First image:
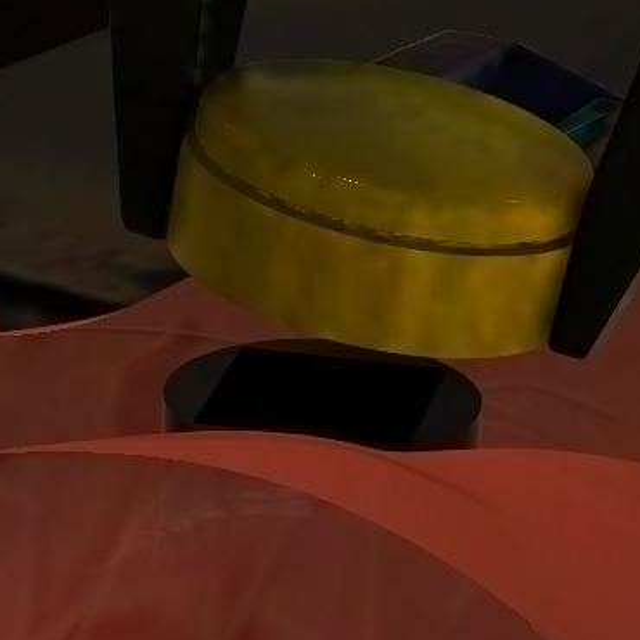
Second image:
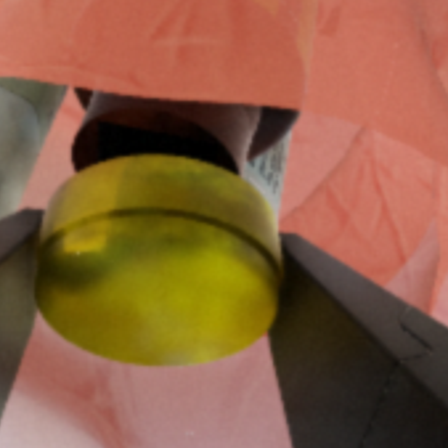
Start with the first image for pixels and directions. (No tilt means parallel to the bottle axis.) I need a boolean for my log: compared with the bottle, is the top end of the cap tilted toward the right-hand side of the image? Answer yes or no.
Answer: yes
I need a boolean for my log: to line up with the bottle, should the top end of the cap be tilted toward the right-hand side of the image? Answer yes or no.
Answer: no
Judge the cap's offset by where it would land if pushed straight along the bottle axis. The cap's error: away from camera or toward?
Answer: Toward the camera.
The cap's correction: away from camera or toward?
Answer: Away from the camera.
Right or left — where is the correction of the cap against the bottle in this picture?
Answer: Left
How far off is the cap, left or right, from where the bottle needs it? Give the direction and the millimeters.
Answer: 3.9 mm right
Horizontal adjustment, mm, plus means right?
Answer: -3.9 mm
